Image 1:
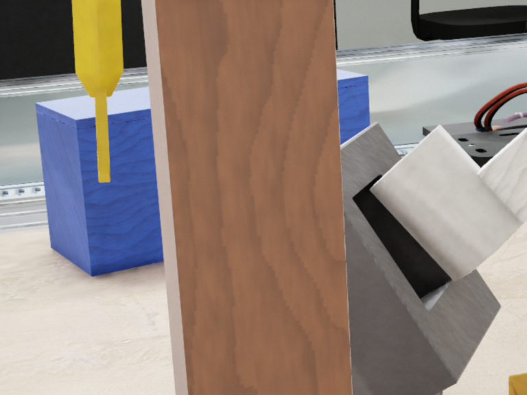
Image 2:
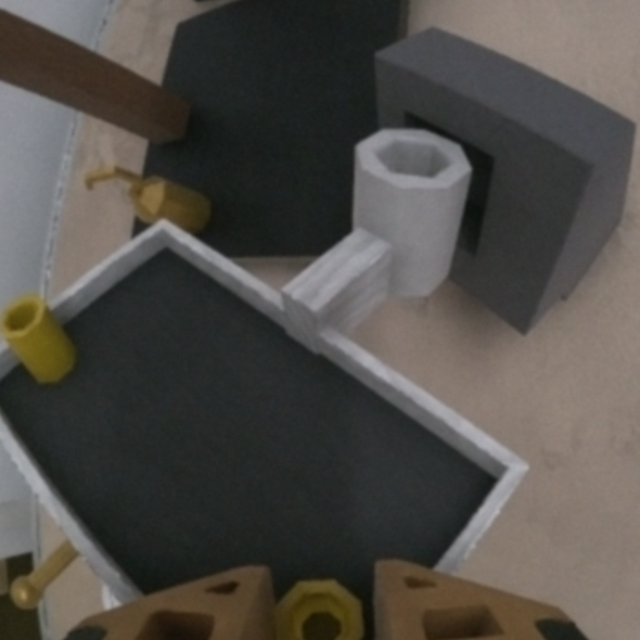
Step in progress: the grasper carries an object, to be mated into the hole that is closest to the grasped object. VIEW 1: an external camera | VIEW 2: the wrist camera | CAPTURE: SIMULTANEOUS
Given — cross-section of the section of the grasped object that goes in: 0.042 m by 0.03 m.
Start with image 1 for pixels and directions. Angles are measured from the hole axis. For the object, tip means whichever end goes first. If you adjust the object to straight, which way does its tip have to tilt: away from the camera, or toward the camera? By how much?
Away from the camera, 5 degrees

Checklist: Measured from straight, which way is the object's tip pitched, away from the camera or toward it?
The tip is pitched 5° toward the camera.

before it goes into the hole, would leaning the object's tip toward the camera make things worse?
yes

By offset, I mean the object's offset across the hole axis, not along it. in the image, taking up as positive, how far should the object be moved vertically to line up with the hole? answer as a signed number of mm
-0.7 mm

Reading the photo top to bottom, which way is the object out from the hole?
Toward the top

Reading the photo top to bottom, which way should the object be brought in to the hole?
Toward the bottom

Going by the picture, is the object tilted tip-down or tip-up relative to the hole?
tip-down
